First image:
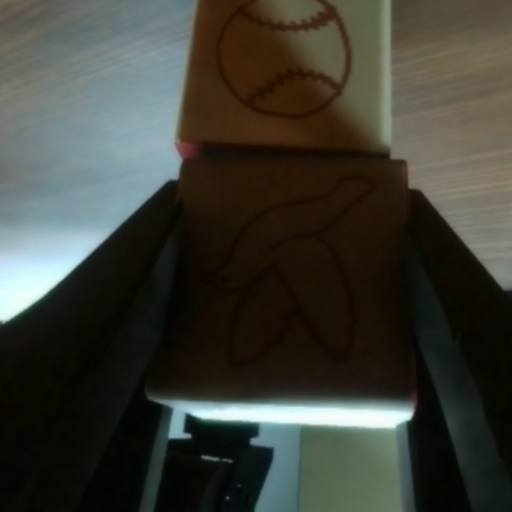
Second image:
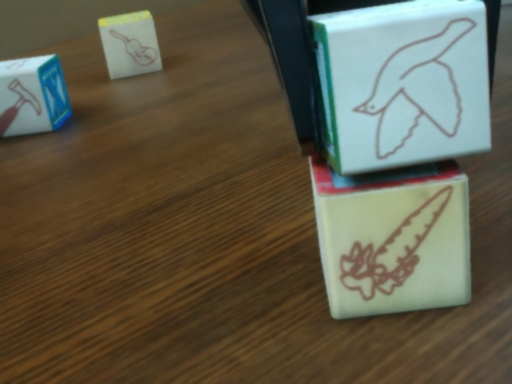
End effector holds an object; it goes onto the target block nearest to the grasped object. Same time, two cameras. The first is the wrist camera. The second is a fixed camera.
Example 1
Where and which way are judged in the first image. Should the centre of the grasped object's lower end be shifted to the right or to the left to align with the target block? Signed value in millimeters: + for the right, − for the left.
-3
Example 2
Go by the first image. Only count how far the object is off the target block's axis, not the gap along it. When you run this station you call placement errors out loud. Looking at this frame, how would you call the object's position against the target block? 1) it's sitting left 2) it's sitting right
2
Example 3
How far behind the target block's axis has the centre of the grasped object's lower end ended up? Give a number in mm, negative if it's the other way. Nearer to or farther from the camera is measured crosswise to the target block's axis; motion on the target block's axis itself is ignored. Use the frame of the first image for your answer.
0
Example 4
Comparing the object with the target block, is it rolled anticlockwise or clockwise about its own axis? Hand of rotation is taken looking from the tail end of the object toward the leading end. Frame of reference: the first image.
anticlockwise
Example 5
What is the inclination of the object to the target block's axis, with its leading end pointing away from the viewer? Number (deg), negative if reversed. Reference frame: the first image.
6
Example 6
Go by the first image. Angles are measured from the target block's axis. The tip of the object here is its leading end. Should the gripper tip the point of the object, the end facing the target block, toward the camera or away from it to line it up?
Toward the camera
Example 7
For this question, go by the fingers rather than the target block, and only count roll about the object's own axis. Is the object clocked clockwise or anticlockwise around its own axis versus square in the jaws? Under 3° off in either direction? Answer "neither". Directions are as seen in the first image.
anticlockwise
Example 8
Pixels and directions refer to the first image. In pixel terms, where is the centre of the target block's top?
(283, 178)
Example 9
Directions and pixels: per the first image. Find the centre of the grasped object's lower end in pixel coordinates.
(303, 193)
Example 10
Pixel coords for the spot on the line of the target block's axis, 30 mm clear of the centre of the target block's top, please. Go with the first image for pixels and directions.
(267, 400)
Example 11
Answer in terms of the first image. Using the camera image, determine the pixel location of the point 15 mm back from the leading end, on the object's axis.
(297, 296)
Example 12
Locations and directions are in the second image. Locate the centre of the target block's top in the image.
(381, 161)
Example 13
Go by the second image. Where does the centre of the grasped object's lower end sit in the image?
(395, 150)
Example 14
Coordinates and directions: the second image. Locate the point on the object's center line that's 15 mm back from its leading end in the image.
(389, 80)
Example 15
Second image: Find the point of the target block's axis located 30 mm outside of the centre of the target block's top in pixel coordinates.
(370, 22)
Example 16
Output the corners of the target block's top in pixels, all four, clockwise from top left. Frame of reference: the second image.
(307, 147), (435, 130), (471, 178), (317, 198)
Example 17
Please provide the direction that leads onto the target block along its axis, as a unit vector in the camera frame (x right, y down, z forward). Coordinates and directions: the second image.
[0.14, 0.91, 0.39]
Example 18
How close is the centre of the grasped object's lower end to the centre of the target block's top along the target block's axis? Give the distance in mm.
2 mm
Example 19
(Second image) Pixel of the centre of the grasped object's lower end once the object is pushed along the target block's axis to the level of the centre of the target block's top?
(396, 159)
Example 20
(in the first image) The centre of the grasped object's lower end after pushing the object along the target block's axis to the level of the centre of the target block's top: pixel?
(304, 179)
